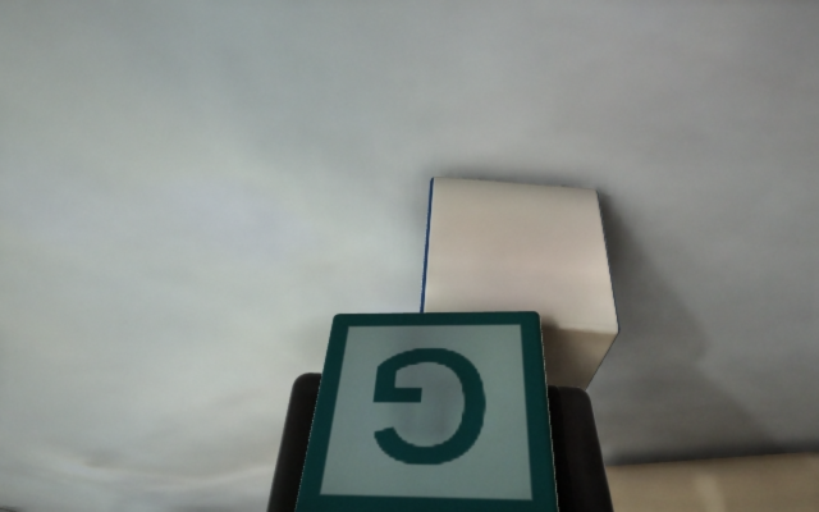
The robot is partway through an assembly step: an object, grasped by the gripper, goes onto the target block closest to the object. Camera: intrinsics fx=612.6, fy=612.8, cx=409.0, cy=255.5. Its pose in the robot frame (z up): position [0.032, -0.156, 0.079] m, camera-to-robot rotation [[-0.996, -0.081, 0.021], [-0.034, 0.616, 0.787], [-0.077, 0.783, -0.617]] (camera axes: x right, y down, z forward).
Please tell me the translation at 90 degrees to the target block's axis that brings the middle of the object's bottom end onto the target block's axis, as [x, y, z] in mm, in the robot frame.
[-10.7, 3.0, 0.0]
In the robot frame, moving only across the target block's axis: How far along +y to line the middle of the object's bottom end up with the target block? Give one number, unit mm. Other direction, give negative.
3
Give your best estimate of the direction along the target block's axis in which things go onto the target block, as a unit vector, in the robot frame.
[0.00, 0.00, -1.00]
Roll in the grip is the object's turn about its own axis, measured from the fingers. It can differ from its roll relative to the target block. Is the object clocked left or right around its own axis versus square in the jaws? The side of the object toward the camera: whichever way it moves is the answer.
left
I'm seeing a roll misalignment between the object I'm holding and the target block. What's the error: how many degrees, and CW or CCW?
8.8° CCW
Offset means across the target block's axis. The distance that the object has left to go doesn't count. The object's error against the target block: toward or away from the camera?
Toward
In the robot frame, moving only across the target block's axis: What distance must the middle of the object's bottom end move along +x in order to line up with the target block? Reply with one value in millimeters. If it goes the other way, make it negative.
-11
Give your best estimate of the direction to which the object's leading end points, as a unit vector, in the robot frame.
[0.00, 0.09, -1.00]
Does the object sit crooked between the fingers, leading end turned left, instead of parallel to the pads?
no
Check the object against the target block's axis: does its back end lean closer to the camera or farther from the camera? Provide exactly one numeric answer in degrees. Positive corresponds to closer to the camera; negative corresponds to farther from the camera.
4.9
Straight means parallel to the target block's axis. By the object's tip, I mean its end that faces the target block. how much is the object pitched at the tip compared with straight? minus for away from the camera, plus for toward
-4.9°
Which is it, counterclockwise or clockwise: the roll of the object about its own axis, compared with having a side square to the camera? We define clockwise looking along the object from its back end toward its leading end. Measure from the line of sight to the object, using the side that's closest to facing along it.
counterclockwise
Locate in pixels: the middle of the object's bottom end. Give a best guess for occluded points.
(441, 367)
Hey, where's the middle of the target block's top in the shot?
(504, 371)
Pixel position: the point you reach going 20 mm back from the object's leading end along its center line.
(436, 489)
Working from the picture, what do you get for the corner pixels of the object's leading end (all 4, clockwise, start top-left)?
(332, 310), (540, 307), (533, 414), (365, 413)
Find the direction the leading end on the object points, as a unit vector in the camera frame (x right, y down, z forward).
[0.07, -0.73, 0.68]
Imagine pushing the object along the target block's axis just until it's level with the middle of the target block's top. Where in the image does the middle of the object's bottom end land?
(442, 357)
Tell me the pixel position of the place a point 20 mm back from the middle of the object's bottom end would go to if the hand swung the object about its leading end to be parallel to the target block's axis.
(435, 494)
